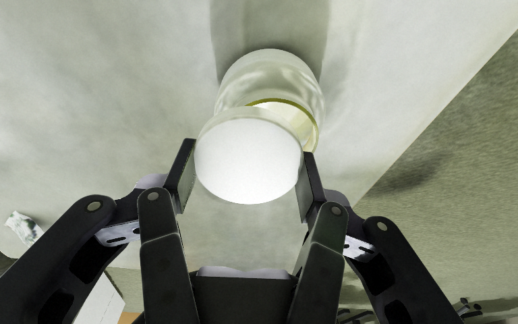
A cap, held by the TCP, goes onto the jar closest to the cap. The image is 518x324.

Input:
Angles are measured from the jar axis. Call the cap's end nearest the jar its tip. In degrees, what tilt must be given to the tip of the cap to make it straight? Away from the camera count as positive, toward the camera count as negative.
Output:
-4°
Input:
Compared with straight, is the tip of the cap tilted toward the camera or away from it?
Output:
The tip is tilted 4° away from the camera.
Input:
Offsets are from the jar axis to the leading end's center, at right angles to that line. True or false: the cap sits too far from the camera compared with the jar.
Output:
True
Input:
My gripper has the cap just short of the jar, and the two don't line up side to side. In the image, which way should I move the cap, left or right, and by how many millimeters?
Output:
Right, 14 mm
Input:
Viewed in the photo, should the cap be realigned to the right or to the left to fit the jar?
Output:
Right
